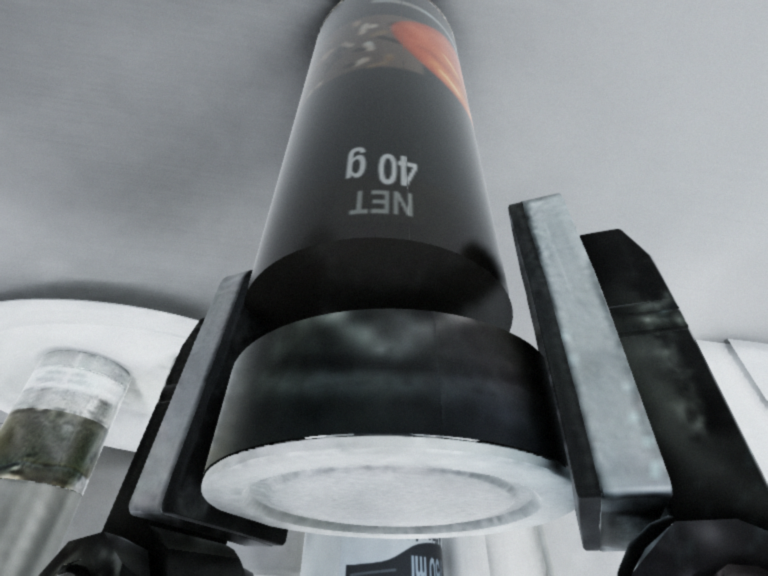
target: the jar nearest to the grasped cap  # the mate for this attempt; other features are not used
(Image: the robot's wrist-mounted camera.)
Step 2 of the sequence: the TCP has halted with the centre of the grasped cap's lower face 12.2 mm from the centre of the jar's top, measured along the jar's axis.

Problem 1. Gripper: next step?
Move the grasped cap 2 mm left and 3 mm to the far side. Then slide it straight on.
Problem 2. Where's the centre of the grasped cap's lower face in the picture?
(391, 399)
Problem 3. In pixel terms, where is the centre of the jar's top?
(378, 330)
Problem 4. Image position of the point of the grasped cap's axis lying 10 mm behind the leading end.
(390, 481)
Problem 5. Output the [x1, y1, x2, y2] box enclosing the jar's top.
[242, 237, 512, 387]
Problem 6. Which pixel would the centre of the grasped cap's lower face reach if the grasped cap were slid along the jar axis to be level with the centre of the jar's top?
(391, 321)
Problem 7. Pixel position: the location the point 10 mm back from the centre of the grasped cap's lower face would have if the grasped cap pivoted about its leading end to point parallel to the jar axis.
(390, 481)
